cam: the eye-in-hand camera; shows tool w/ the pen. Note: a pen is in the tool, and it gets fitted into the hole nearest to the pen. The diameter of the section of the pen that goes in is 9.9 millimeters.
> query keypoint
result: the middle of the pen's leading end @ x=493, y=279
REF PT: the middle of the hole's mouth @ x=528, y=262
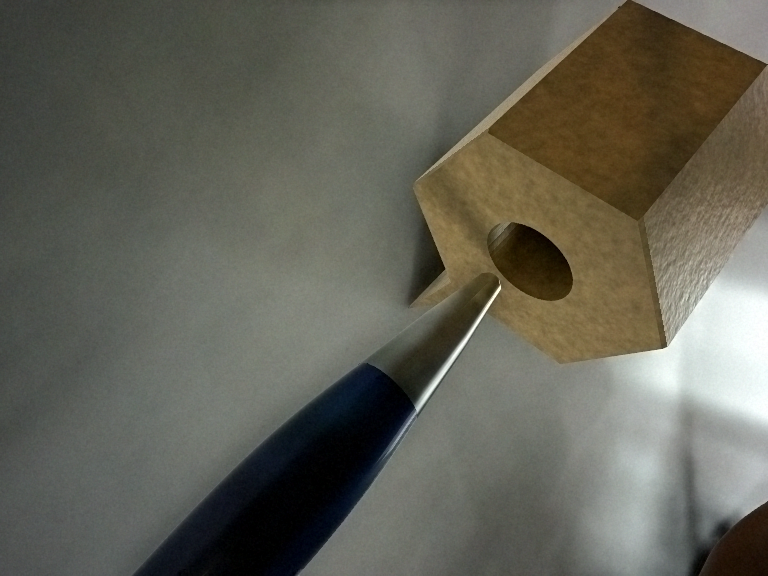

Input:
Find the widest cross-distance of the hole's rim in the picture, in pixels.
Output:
100 px
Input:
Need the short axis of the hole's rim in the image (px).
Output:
58 px
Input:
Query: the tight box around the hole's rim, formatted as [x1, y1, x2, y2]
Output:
[487, 222, 572, 300]
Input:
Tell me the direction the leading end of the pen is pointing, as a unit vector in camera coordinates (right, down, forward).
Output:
[0.67, -0.62, 0.41]
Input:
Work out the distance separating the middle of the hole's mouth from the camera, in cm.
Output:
8.0 cm
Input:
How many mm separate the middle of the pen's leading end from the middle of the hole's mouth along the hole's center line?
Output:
2.3 mm
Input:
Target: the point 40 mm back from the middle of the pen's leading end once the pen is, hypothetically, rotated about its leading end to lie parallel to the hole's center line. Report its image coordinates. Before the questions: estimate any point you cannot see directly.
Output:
x=241, y=553
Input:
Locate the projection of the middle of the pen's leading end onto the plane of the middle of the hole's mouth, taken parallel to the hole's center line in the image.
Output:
x=504, y=267
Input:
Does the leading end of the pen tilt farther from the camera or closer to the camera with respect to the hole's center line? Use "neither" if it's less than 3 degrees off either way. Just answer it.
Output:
neither
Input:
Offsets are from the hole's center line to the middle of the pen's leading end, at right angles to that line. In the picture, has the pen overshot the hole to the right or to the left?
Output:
It has overshot to the left.
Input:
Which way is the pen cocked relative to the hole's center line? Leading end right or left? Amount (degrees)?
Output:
right, 1.5 degrees
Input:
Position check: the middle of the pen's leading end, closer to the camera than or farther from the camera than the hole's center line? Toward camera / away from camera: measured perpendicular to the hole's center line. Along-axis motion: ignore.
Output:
farther
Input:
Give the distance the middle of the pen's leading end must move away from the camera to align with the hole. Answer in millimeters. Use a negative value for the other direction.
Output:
-4.0
